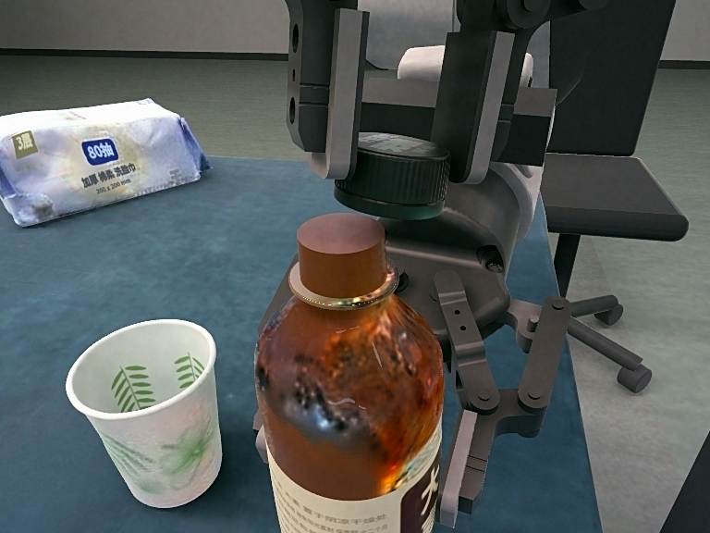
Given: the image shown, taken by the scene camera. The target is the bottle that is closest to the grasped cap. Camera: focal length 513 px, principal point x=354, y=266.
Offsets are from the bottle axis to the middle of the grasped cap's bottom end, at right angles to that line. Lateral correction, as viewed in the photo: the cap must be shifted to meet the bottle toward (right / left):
Left

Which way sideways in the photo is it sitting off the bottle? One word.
right

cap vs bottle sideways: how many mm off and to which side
13 mm, right

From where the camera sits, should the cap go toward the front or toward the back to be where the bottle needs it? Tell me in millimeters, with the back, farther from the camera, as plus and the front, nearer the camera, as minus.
-2 mm

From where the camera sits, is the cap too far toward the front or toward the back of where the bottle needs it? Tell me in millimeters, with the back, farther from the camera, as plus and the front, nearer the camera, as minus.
+2 mm

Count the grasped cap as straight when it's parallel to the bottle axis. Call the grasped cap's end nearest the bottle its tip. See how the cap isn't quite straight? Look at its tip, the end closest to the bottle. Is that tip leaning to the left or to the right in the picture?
Left

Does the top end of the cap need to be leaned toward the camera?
Yes

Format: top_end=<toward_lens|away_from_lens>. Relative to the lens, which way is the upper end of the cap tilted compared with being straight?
top_end=away_from_lens

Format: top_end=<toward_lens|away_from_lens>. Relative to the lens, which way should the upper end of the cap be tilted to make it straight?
top_end=toward_lens
